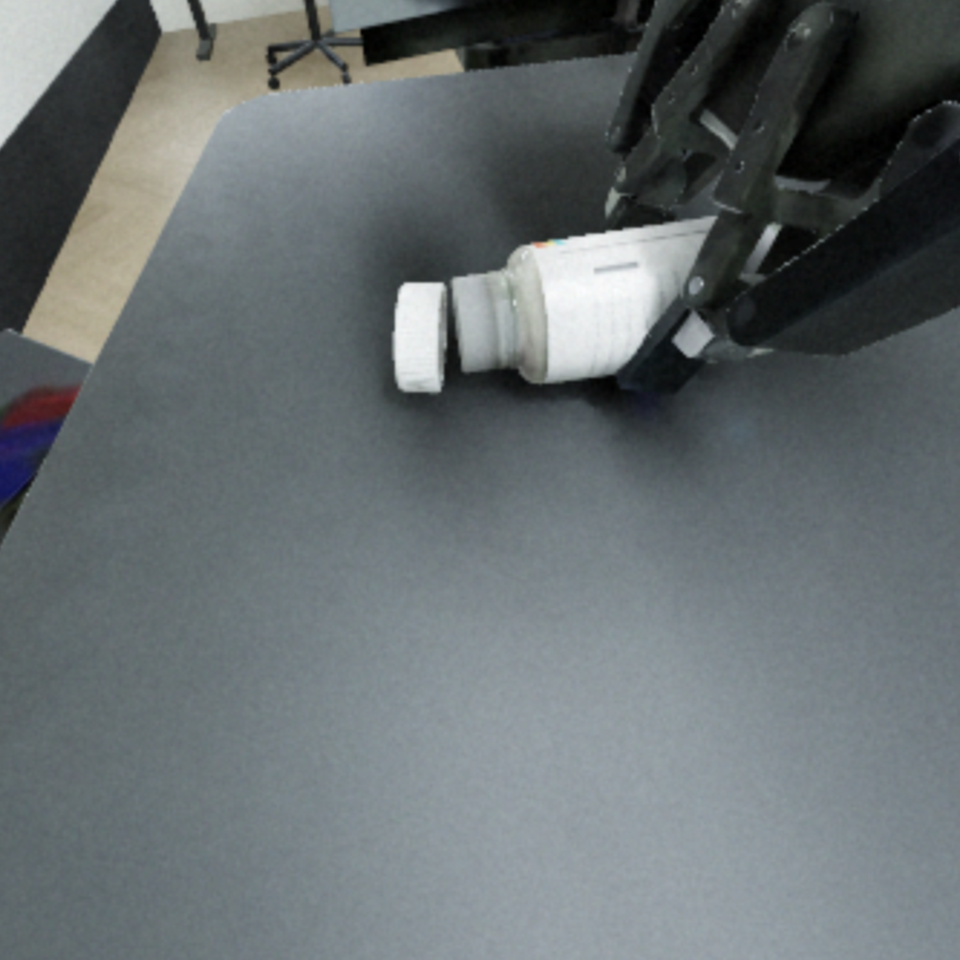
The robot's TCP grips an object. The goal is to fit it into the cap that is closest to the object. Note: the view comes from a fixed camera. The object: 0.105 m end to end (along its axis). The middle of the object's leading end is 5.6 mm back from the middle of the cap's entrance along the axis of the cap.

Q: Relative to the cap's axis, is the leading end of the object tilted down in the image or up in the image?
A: Down
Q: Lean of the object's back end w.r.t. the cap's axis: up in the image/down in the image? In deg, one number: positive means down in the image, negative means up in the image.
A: -9
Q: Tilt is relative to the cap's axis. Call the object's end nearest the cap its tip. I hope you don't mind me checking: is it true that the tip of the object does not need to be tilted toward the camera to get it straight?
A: Yes
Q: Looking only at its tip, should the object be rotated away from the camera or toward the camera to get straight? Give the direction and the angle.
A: Away from the camera, 5°
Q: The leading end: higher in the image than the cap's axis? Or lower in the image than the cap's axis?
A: Higher
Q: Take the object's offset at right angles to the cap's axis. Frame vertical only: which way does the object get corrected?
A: Toward the bottom
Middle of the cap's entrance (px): (441, 338)
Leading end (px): (458, 326)
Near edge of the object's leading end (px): (460, 324)
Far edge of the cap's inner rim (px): (445, 338)
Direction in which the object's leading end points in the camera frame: [-0.99, 0.13, 0.08]
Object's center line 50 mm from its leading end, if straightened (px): (600, 329)
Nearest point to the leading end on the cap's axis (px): (457, 338)
